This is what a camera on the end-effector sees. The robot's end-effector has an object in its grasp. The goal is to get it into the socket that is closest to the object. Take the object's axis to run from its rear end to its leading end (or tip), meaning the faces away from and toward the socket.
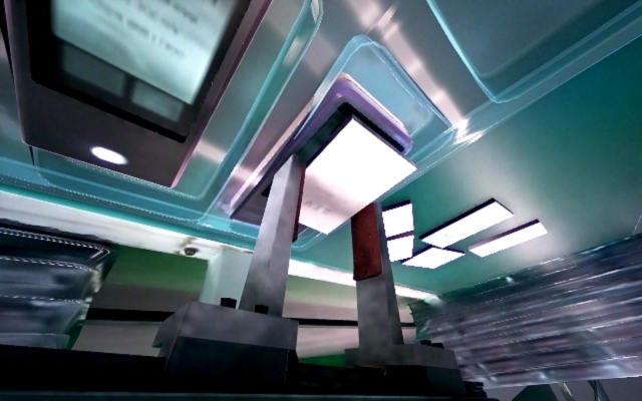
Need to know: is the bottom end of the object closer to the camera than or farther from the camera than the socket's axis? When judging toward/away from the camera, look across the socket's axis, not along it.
farther

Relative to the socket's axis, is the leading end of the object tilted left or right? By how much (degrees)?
right, 5 degrees

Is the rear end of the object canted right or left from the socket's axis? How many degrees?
left, 5 degrees

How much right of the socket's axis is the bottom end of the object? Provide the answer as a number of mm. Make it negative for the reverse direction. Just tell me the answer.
3

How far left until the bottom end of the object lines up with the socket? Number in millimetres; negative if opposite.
3

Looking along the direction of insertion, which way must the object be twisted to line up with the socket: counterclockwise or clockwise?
clockwise

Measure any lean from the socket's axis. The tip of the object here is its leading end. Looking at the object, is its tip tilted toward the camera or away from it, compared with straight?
away

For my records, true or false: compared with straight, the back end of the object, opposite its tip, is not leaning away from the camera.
True
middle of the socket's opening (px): (328, 172)
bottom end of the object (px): (336, 184)
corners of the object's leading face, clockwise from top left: (351, 112), (414, 162), (326, 228), (269, 203)
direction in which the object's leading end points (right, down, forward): [-0.03, -0.74, 0.67]
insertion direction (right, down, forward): [-0.13, -0.79, 0.60]
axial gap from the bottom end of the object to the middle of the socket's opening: 7 mm
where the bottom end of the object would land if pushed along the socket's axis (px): (333, 175)
